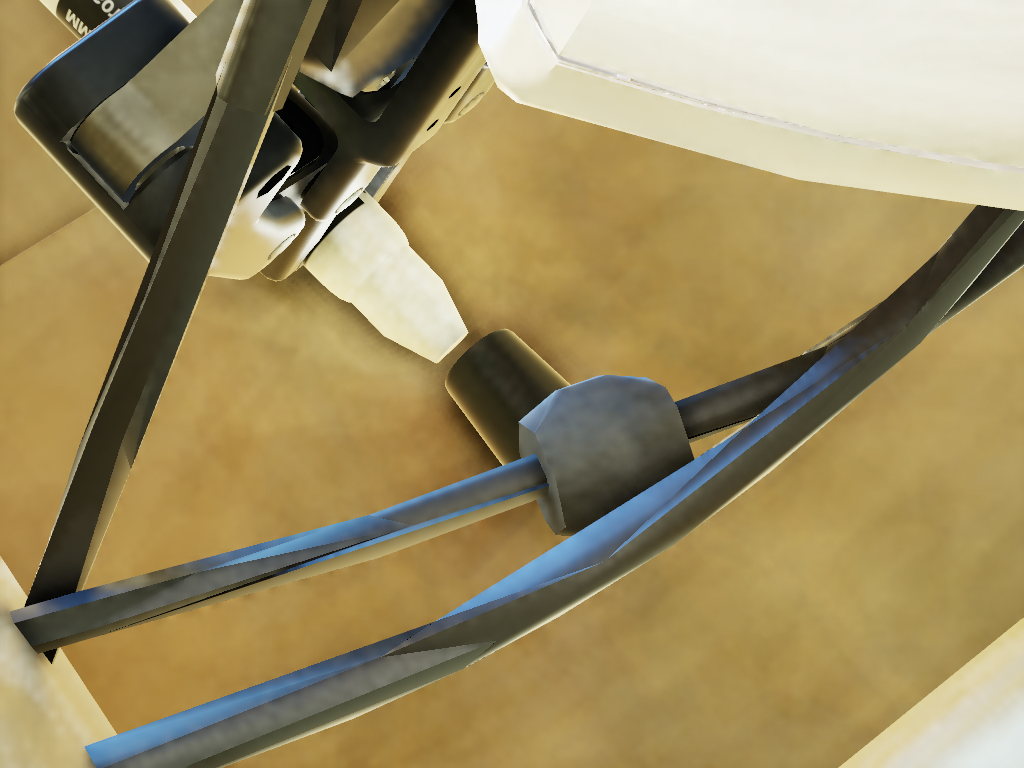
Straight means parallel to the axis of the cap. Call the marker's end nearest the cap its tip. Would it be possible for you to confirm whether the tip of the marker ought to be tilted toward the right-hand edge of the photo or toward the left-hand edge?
It ought to be tilted toward the left-hand edge.
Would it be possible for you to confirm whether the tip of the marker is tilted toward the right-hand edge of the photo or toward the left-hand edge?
It is tilted toward the right-hand edge.
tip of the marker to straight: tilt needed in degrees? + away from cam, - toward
-14.6°
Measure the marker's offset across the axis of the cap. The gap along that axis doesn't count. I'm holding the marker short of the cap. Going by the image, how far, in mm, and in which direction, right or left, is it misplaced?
2.0 mm, left
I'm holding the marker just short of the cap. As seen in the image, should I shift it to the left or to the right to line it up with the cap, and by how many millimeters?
To the right, 2.0 mm
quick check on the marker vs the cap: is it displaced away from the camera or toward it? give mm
away from the camera, 4.1 mm
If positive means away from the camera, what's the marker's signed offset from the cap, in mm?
+4.1 mm
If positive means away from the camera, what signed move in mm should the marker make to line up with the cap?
-4.1 mm
